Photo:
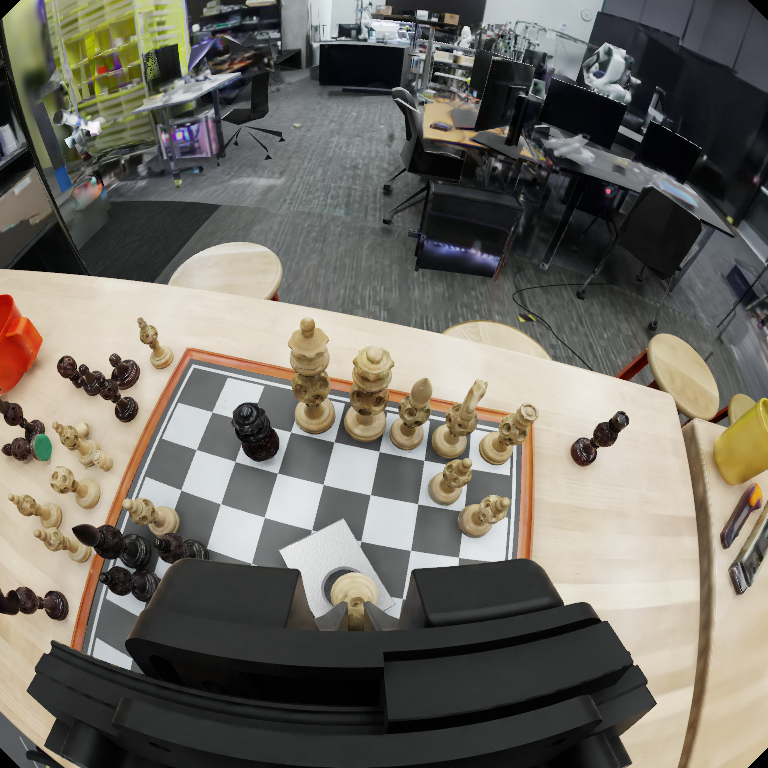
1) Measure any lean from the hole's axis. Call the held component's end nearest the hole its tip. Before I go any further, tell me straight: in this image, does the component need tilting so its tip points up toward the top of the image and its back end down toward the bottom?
No
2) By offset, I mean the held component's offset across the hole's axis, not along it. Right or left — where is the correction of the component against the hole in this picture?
Left
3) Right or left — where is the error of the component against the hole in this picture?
Right
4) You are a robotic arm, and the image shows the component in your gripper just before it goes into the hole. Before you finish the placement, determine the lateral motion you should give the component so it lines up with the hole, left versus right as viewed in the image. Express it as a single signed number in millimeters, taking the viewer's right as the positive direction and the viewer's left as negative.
-6.0 mm
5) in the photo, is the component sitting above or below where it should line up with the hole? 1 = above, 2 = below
2
